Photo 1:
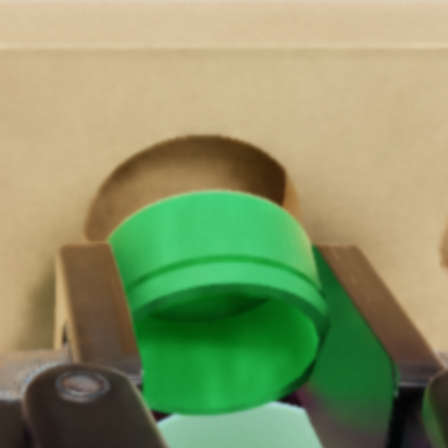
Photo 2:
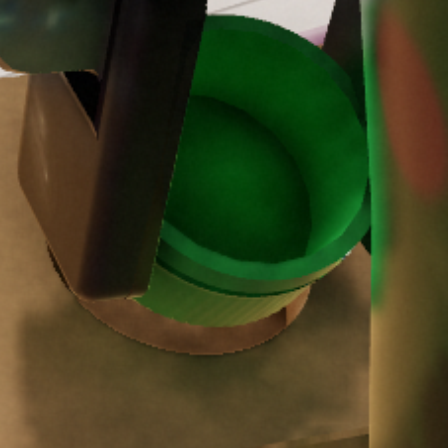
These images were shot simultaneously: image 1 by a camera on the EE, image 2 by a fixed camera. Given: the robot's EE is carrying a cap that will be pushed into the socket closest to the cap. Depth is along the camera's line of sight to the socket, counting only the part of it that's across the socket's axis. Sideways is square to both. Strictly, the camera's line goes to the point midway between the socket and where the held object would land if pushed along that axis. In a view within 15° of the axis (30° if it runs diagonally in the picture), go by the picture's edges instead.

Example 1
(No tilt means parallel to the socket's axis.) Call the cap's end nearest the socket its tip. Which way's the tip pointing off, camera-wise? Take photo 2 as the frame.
Away from the camera.

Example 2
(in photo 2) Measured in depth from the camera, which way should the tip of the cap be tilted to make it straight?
Toward the camera

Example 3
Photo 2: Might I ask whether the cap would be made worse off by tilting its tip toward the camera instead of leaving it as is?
No

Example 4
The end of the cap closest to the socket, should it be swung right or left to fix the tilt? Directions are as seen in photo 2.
It should be swung right.

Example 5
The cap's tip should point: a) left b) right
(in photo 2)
b

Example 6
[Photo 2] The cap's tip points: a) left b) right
a
